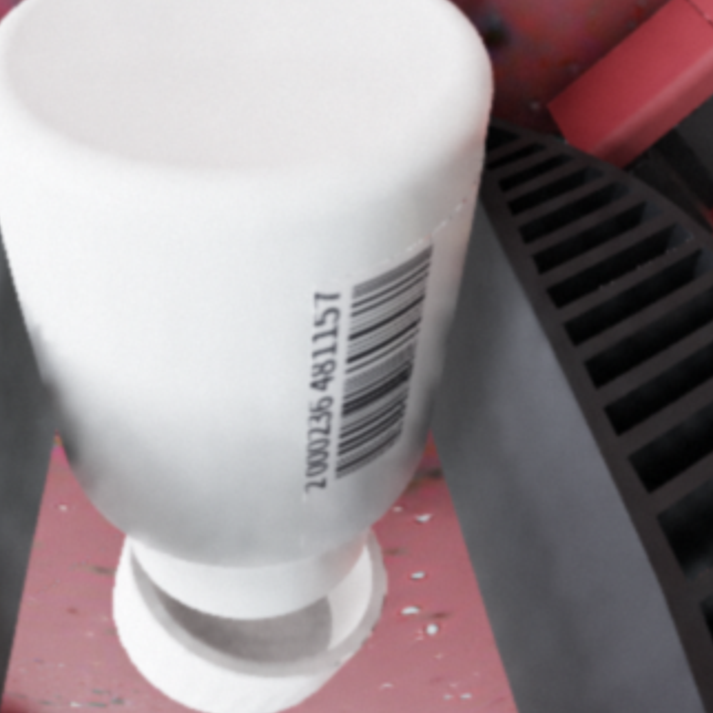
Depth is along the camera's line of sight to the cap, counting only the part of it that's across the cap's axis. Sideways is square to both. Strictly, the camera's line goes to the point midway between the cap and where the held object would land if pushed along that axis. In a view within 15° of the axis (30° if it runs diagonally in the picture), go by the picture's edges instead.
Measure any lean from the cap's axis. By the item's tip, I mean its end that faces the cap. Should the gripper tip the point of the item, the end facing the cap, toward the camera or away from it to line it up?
Toward the camera
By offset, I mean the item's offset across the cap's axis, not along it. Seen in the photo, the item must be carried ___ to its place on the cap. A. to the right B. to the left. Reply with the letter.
A
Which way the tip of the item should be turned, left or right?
It should be turned to the left.
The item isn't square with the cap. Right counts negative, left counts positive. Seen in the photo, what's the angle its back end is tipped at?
14°
